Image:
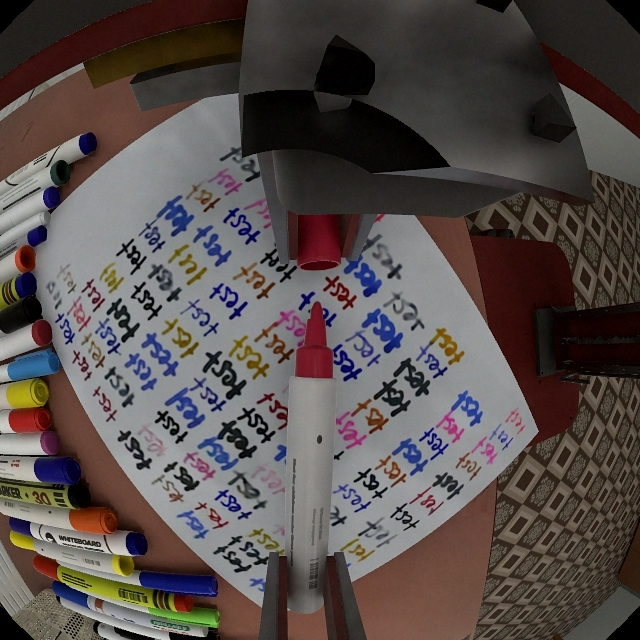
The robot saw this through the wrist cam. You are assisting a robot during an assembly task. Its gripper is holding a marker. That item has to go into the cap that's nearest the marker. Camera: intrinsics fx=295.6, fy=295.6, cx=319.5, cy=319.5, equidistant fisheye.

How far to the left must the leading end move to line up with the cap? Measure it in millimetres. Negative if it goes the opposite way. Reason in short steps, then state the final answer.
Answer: Leading end at (317, 301), cap at (319, 265)
Gap along the axis ≈ 13.1 mm
Pushed straight in, it lands at (314, 265)
Its miss has a component of 4.5 px to the left
Scale that way ≈ 2.75 px/mm
Offset = 4.5 / 2.75 = 1.6 mm
Answer: -1.6
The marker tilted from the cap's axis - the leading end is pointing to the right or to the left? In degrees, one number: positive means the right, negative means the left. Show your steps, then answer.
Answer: Leading end at (317, 301)
50 mm back along its center line: (310, 442)
If it were straight, that would be at (327, 438)
The difference has a component of 16.4 px to the left
At about 2.81 px/mm, that's 16.4 / 2.81 = 5.8 mm
Its back end leans asin(5.8 / 50) = 7° that way, so its leading end points to the right
Answer: +7
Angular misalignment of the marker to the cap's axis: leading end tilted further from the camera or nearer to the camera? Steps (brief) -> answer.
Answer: Leading end at (317, 301)
50 mm back along its center line: (310, 442)
If it were straight, that would be at (327, 438)
The difference has a component of 4.9 px nearer to the camera
At about 0.94 px/mm, that's 4.9 / 0.94 = 5.2 mm
Its back end leans asin(5.2 / 50) = 6° that way, so its leading end points further from the camera
Answer: Further
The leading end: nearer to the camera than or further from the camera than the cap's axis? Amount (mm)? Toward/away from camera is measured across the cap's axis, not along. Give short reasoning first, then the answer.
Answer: Leading end at (317, 301), cap at (319, 265)
Gap along the axis ≈ 13.1 mm
Pushed straight in, it lands at (314, 265)
Its miss has a component of 1.0 px nearer to the camera
Scale that way ≈ 0.65 px/mm
Offset = 1.0 / 0.65 = 1.5 mm
Answer: Nearer, 1.5 mm
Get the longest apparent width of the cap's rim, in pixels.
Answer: 38 px
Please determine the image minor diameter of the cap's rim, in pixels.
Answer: 9 px
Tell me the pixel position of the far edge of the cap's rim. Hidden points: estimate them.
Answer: (319, 270)
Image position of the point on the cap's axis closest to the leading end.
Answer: (321, 301)
